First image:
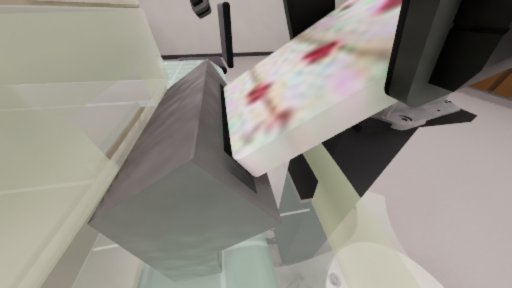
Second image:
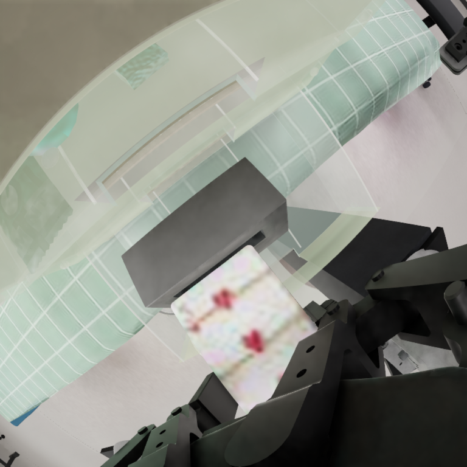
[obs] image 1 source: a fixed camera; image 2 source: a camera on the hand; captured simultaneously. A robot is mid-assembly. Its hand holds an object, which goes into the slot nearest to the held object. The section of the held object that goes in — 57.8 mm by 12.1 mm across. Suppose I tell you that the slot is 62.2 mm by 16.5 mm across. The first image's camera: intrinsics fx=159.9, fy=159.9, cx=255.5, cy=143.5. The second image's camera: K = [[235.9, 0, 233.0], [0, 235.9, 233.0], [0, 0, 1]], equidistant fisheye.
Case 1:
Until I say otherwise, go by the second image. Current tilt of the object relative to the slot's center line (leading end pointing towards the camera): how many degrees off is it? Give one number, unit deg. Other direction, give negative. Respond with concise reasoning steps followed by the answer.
If it were straight, the object would be seen about 73° from end-on
It's seen about 74° from end-on
Its back end leans 74 - 73 = 1° away from the camera, so its leading end points towards the camera
Answer: 1
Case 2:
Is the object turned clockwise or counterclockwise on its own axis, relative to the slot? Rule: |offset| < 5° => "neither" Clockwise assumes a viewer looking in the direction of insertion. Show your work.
Across its leading end, its midline runs from (174, 304) to (249, 245)
Matched to the slot, that would run from (173, 304) to (250, 245)
So it's rolled about 1° counterclockwise
Answer: neither
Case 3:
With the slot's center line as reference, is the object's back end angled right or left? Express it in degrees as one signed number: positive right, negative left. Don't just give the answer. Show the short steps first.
Leading end at (210, 276)
50 mm back along its center line: (263, 349)
If it were straight, that would be at (262, 350)
The difference has a component of 1.8 px right
At about 1.9 px/mm, that's 1.8 / 1.9 = 0.9 mm
Its back end leans asin(0.9 / 50) = 1° that way, so its leading end points left
Answer: 1
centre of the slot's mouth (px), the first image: (232, 118)
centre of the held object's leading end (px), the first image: (233, 123)
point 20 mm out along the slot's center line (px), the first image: (266, 95)
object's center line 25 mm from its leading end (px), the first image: (282, 92)
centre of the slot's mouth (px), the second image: (220, 266)
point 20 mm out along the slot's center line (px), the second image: (240, 295)
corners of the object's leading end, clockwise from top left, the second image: (169, 304), (247, 242), (251, 247), (179, 304)
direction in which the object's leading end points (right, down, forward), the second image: [-0.58, -0.73, 0.36]
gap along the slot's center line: 1.4 mm
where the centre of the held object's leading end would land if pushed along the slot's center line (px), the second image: (209, 274)
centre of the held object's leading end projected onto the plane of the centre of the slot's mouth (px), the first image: (231, 124)
